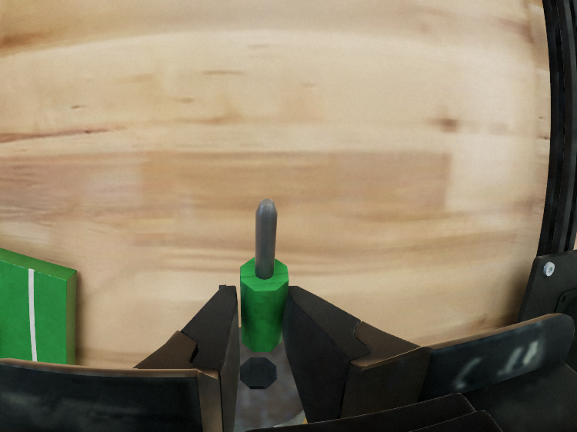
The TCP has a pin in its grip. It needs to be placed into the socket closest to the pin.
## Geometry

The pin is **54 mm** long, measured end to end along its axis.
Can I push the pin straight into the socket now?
Yes. It's lined up and straight, so guide it straight in.

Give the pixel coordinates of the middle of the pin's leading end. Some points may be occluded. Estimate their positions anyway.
(261, 336)

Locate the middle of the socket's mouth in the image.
(258, 372)

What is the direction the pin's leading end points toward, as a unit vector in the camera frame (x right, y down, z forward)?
[0.01, 0.82, 0.57]

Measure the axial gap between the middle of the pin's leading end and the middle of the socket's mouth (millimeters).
28.8 mm

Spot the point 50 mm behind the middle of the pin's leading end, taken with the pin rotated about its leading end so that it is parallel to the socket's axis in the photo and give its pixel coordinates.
(267, 219)

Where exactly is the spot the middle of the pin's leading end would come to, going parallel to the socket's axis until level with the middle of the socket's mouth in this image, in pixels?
(259, 373)
